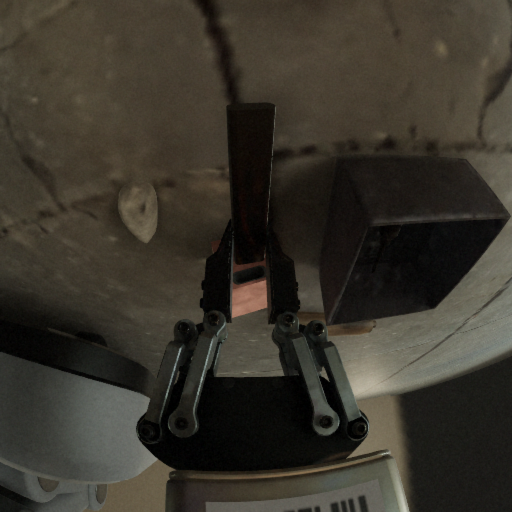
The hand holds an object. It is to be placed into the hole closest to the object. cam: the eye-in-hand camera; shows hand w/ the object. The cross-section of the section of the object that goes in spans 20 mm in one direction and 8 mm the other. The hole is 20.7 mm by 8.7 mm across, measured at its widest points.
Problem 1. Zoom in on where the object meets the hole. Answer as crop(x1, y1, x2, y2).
crop(190, 140, 360, 310)
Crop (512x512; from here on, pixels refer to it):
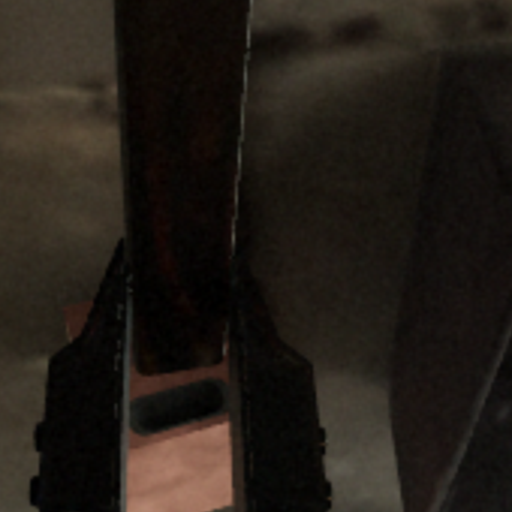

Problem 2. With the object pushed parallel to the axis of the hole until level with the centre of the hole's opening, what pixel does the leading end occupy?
(179, 390)

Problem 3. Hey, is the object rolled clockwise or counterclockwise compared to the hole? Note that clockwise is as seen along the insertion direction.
clockwise

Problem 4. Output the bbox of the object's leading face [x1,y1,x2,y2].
[133, 337, 224, 376]

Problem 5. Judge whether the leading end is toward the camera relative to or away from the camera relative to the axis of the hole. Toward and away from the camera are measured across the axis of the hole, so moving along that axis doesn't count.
away

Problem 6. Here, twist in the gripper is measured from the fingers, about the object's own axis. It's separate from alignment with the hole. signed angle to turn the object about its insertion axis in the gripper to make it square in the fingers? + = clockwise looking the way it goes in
+11°

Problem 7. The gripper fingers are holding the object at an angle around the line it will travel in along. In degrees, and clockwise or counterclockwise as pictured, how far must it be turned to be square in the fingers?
11 degrees, clockwise

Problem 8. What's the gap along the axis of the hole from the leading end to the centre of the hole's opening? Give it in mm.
13 mm

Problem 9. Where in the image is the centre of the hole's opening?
(179, 406)

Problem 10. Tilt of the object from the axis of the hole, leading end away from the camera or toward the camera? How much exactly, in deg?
1 degree toward

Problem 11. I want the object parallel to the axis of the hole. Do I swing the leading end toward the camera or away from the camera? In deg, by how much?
1 degree away

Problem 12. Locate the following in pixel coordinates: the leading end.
(178, 356)

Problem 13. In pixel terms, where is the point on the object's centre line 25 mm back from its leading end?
(179, 278)

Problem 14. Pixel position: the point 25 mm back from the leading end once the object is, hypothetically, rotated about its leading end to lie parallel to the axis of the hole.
(177, 280)

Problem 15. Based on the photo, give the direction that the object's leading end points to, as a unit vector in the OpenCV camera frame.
[-0.03, 0.61, 0.79]
